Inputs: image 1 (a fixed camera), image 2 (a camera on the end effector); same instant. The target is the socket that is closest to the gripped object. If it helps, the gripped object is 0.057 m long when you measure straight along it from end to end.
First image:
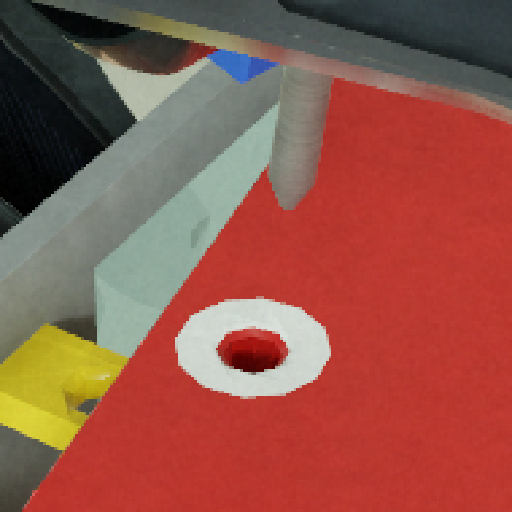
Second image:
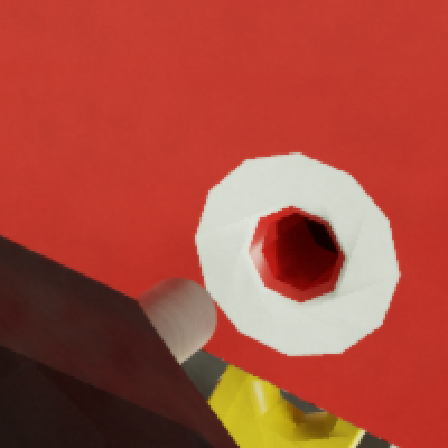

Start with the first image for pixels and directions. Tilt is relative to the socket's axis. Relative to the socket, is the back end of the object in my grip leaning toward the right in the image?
Yes
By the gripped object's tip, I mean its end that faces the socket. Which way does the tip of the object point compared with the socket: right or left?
Left
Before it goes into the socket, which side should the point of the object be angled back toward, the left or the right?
It should be angled back toward the right.
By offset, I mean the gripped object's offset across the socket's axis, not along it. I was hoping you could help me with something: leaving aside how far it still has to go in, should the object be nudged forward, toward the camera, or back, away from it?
back
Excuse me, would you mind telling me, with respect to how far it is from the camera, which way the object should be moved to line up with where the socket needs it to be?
Farther from the camera
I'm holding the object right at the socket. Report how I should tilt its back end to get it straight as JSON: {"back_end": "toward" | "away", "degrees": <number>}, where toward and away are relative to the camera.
{"back_end": "away", "degrees": 7}
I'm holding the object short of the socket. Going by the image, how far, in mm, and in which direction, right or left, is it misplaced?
4.0 mm, right
